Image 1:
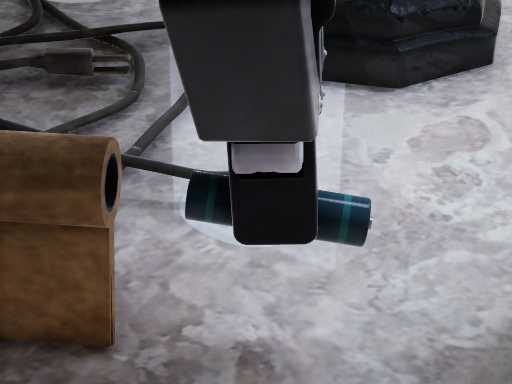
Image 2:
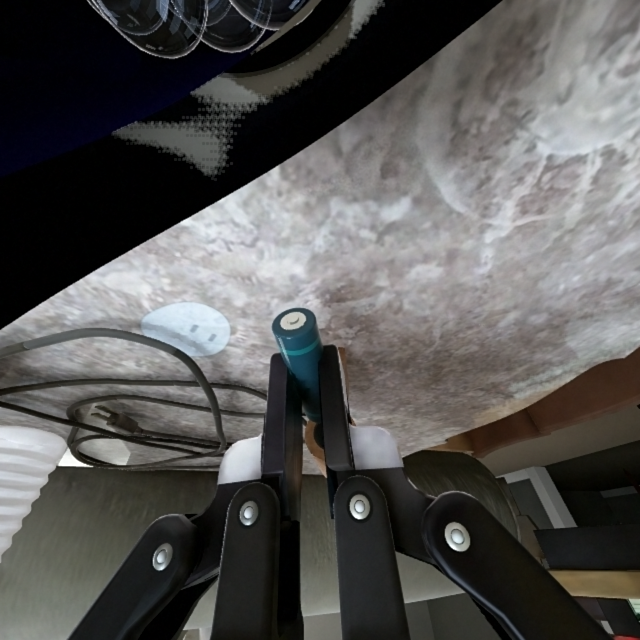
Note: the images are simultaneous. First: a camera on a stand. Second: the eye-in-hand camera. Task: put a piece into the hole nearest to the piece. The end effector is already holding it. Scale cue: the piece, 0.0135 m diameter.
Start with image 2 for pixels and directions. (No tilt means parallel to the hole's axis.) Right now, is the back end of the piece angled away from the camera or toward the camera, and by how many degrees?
Away from the camera, 7 degrees
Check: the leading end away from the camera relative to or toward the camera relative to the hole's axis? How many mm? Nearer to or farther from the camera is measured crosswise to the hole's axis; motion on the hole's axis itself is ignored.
3.3 mm away
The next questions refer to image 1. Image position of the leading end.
(187, 194)
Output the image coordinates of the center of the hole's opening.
(111, 182)
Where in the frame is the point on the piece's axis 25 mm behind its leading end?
(278, 208)
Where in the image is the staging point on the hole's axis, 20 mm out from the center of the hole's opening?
(184, 187)
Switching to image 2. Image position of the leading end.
(320, 408)
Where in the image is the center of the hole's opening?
(330, 432)
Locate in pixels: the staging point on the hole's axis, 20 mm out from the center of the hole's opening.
(325, 415)
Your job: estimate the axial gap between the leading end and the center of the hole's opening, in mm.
20.4
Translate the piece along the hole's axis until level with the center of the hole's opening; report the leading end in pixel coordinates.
(326, 426)
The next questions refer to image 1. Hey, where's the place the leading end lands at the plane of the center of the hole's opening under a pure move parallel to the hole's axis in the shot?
(113, 189)
